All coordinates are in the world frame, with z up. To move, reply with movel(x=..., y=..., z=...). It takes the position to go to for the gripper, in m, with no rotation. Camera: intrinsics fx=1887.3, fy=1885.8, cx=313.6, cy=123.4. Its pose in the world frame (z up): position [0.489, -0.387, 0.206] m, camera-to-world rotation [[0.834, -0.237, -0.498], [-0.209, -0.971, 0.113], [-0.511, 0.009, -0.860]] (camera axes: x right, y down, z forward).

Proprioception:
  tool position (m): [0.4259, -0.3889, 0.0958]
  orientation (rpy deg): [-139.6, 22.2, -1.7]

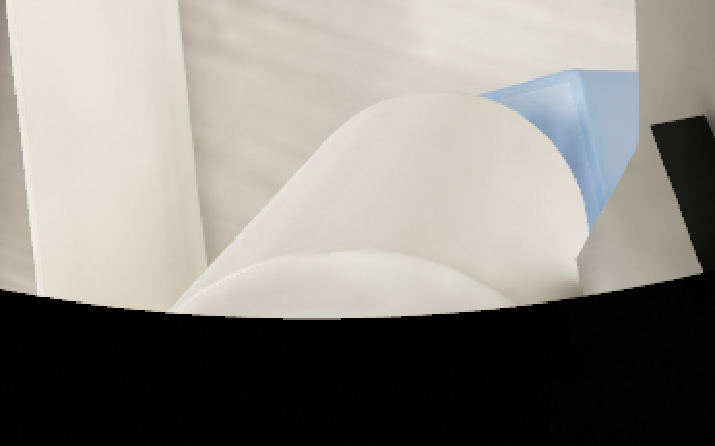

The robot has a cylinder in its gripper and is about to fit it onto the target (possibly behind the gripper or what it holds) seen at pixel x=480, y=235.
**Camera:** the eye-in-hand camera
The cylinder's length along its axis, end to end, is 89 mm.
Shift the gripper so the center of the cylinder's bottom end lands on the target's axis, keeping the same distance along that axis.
movel(x=0.4257, y=-0.3893, z=0.0958)
